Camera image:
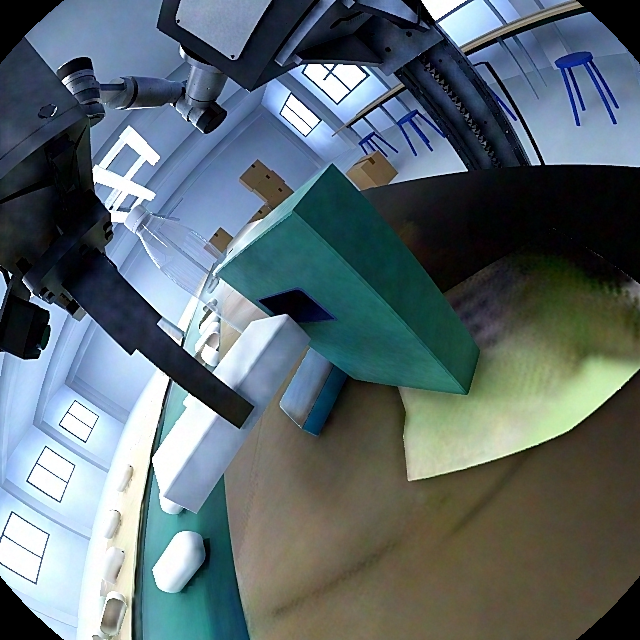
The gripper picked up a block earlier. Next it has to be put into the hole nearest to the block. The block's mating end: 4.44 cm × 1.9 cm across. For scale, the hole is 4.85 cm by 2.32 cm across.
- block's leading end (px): [279, 327]
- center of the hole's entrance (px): [291, 308]
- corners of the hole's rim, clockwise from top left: [257, 300], [299, 288], [334, 319], [286, 322]
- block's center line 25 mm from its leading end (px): [254, 362]
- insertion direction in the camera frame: [0.45, -0.82, 0.35]
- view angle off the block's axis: 68°
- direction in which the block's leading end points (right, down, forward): [0.49, -0.74, 0.47]
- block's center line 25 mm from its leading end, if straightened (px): [257, 365]
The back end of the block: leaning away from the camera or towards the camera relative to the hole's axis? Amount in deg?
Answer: 7° towards
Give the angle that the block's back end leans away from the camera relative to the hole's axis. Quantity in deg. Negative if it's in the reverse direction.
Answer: -7
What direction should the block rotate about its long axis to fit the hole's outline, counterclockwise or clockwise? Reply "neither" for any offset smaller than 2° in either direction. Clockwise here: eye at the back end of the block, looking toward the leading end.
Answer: neither
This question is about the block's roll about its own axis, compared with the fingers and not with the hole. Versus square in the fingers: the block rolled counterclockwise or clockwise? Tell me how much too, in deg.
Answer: 0°
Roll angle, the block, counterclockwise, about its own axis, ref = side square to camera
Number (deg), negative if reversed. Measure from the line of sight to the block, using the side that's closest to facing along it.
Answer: -20
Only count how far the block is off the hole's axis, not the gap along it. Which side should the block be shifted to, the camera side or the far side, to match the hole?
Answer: The camera side, 15 mm.
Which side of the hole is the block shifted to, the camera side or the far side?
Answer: The far side, 15 mm.
